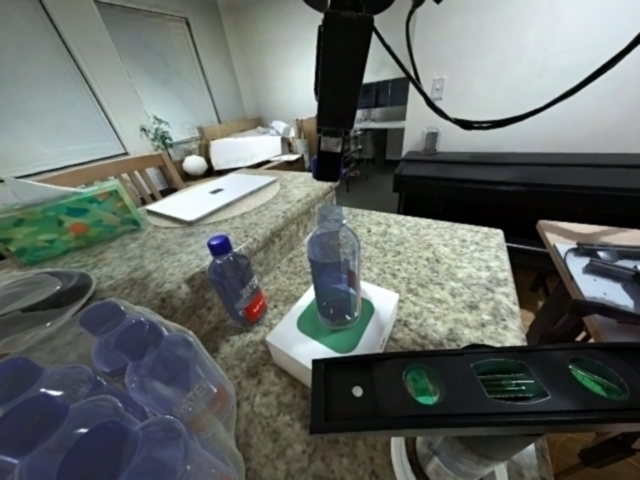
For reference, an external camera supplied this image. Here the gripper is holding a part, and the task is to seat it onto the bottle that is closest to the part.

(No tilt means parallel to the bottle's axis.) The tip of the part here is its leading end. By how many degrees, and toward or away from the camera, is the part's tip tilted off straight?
4 degrees, toward the camera.
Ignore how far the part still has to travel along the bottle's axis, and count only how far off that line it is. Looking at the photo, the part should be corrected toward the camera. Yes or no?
Yes
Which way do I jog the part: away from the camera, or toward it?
toward
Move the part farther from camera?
No
